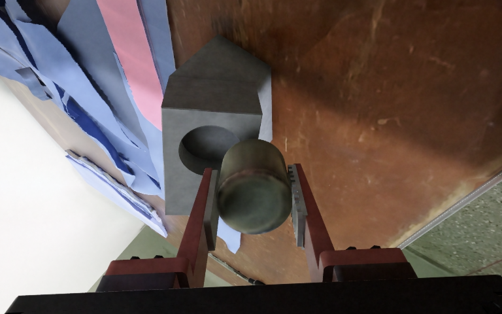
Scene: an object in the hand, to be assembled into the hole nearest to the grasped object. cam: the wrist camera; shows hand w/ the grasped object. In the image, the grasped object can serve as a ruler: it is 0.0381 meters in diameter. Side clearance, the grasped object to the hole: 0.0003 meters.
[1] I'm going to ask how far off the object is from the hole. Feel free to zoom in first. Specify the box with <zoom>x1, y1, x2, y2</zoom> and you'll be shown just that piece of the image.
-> <zoom>110, 40, 320, 250</zoom>
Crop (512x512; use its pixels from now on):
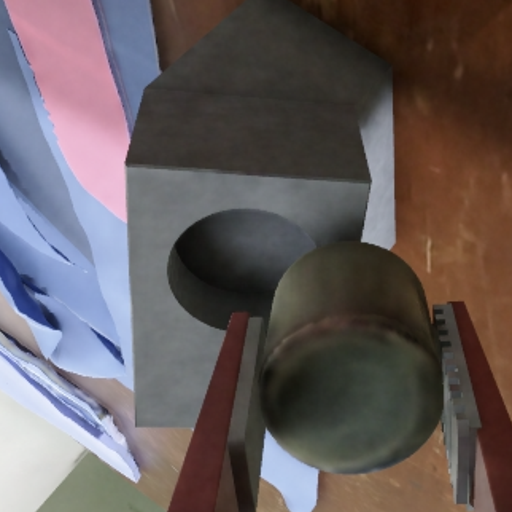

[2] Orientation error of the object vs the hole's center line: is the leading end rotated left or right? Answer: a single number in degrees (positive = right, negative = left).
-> 4.8

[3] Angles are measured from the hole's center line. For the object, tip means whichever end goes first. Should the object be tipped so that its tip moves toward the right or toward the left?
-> Its tip should move toward the left.

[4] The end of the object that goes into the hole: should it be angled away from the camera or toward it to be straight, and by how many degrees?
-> Toward the camera, 13.4°

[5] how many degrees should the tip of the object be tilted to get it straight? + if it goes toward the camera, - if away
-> +13.4°

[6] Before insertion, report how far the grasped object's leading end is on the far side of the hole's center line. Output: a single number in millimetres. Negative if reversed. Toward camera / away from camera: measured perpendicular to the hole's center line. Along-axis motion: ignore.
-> 6

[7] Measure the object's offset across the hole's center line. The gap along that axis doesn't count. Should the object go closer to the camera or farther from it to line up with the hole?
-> Closer
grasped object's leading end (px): (349, 310)
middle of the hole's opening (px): (245, 274)
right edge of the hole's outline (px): (322, 268)
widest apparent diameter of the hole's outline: 156 px
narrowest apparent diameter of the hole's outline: 124 px
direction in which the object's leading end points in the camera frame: [0.00, -0.42, 0.91]
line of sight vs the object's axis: 26.4 degrees
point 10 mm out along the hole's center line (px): (245, 299)

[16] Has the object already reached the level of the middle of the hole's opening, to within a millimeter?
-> no
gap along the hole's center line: 9 mm
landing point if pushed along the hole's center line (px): (346, 287)
